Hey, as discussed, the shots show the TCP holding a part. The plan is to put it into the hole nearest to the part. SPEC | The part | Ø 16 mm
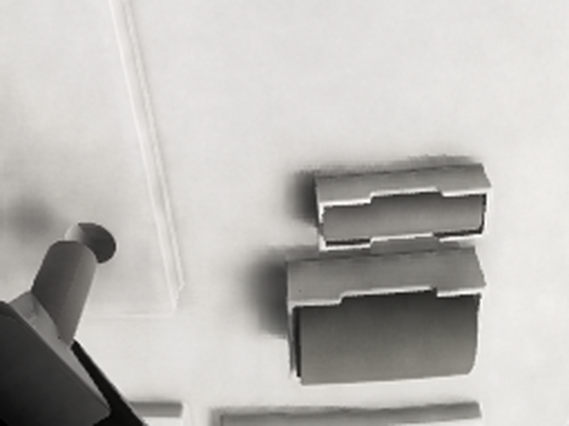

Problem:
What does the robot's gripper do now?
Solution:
Move the part 3 mm to the right and 5 mm away from the viewer. Then guide it straight in.
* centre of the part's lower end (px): (72, 260)
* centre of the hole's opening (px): (90, 243)
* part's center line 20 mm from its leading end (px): (55, 304)
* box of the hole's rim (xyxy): [65, 222, 115, 263]
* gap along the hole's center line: 16 mm
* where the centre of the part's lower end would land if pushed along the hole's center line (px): (85, 228)
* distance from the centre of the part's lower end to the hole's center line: 6 mm
